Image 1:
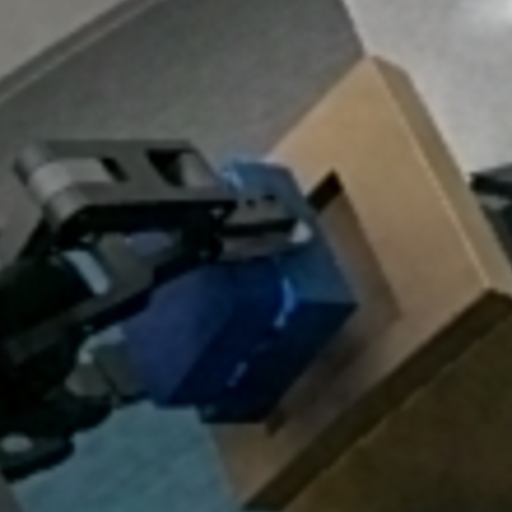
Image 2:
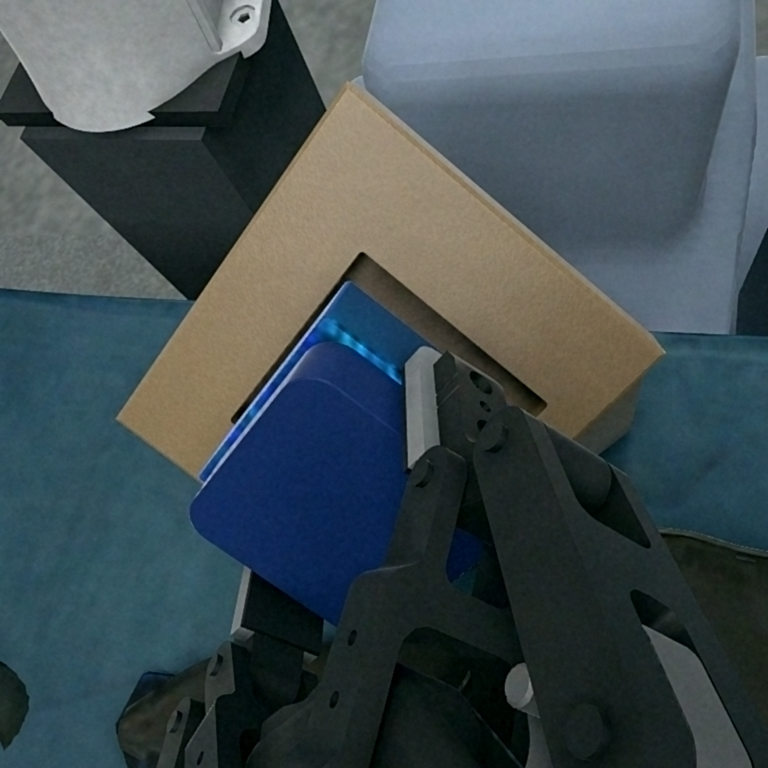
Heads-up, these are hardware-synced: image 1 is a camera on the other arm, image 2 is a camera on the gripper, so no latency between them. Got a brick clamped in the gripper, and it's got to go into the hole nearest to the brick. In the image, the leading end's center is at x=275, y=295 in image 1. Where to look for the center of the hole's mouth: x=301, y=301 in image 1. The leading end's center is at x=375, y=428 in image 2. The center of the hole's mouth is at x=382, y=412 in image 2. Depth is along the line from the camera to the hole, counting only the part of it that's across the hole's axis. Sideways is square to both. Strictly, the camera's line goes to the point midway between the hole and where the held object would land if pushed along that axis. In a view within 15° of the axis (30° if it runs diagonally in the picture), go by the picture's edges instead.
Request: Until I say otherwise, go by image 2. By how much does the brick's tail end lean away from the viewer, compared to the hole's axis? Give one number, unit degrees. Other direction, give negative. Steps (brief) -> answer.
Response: Leading end at x=375, y=428
30 mm back along its center line: x=350, y=494
If it were straight, that would be at x=355, y=479
The difference has a component of 16.7 px away from the viewer
At about 3.56 px/mm, that's 16.7 / 3.56 = 4.7 mm
Its tail end leans asin(4.7 / 30) = 9° that way, so its leading end points toward the viewer
Final answer: +9
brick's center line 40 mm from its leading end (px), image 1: x=169, y=290
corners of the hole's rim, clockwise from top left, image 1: x=334, y=166, x=403, y=316, x=270, y=438, x=213, y=291
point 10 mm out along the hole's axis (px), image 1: x=278, y=296
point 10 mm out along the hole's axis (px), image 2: x=376, y=426
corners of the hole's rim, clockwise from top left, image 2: x=361, y=249, x=549, y=404, x=400, y=551, x=229, y=420
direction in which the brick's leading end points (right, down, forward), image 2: [0.20, -0.48, 0.85]
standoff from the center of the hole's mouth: 11.4 mm
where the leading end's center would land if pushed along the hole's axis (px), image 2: x=382, y=412
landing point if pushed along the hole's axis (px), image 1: x=301, y=301
